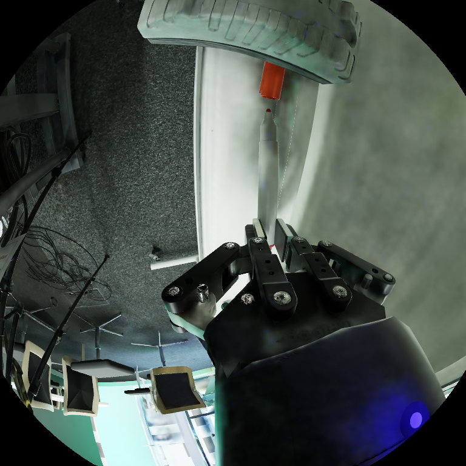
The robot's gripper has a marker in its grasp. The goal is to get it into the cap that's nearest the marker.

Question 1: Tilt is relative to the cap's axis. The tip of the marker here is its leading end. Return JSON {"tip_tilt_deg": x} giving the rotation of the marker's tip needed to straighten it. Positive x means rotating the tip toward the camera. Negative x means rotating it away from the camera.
{"tip_tilt_deg": 17}
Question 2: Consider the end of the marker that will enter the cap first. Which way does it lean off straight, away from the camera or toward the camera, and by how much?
Away from the camera, 17°
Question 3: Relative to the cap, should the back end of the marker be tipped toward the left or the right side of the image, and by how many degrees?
Toward the left side, 12 degrees
